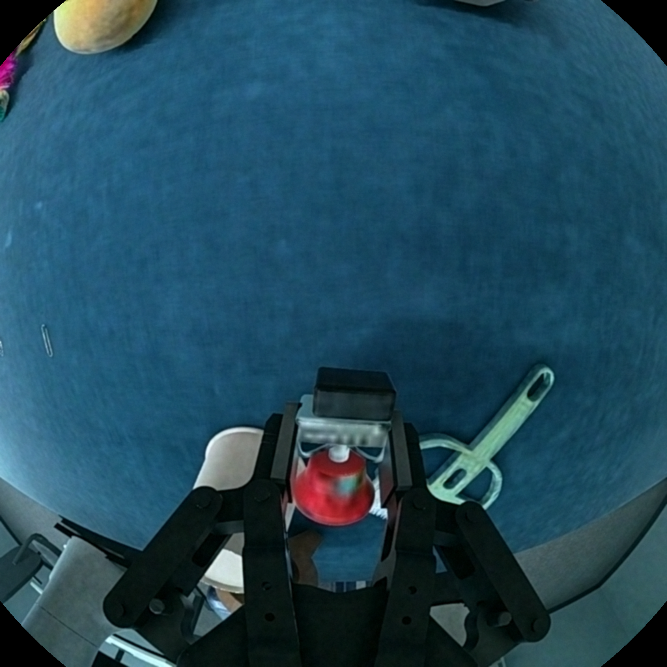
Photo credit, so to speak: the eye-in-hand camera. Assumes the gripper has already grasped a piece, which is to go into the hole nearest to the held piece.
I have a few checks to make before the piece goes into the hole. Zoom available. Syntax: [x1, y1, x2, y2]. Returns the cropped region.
[140, 297, 510, 667]
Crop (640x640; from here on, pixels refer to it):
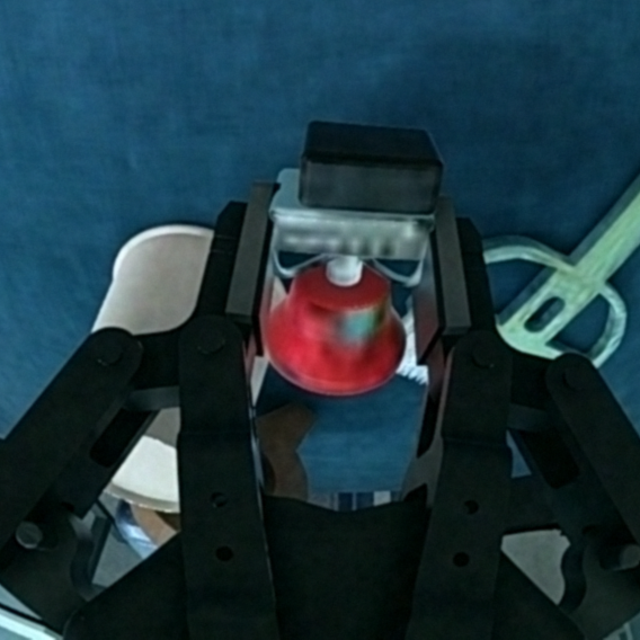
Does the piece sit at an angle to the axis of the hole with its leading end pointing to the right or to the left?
right
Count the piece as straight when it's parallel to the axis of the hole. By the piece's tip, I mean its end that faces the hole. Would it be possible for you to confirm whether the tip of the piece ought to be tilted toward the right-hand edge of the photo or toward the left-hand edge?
It ought to be tilted toward the left-hand edge.
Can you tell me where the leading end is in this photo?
(334, 346)
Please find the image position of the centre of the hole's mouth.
(225, 473)
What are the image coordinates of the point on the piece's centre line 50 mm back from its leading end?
(352, 196)
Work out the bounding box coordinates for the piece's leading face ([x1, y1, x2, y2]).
[265, 303, 403, 397]
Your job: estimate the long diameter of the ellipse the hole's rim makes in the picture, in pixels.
104 px
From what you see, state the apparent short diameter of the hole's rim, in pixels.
82 px
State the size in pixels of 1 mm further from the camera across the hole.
2.0
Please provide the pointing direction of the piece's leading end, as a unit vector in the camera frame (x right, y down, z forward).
[-0.09, 0.97, 0.23]
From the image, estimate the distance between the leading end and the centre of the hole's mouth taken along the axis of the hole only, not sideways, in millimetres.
94 mm
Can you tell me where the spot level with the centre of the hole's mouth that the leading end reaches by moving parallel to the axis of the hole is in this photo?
(245, 479)
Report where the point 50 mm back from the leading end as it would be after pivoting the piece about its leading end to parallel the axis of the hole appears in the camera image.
(412, 210)
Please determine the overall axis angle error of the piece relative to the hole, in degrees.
17°
